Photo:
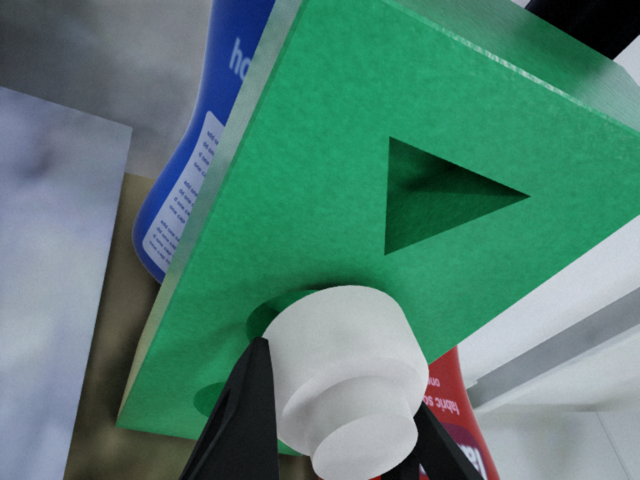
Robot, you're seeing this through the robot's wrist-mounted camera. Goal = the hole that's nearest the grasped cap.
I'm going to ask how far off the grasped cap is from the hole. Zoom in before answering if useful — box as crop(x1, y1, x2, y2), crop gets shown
crop(170, 100, 550, 480)
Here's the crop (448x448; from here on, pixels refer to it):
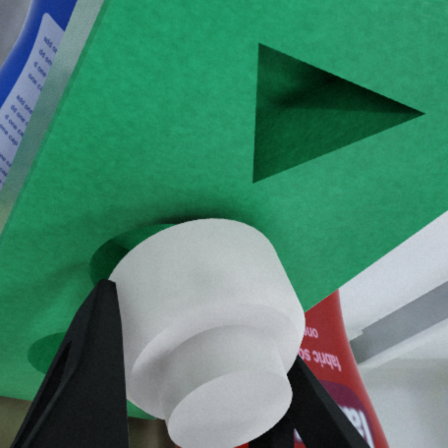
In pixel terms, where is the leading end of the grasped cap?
(192, 291)
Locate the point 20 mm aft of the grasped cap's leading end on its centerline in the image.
(212, 358)
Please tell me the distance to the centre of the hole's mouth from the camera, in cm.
16.3 cm
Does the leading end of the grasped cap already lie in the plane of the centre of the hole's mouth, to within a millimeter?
No
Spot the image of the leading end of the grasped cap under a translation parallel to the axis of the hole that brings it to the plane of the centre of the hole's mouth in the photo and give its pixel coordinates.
(191, 246)
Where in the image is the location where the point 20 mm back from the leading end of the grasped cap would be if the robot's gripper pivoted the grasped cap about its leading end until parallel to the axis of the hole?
(193, 371)
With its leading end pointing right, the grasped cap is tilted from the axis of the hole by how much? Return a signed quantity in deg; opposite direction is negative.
-12
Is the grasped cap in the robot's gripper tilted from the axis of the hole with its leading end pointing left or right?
Left
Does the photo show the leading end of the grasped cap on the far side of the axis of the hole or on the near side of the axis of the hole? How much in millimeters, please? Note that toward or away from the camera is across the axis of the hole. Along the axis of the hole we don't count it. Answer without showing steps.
14.0 mm to the near side
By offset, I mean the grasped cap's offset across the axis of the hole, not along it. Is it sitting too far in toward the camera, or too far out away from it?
Too far in toward the camera
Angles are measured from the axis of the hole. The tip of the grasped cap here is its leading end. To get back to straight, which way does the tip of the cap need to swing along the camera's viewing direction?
Toward the camera
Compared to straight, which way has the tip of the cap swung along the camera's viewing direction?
Away from the camera
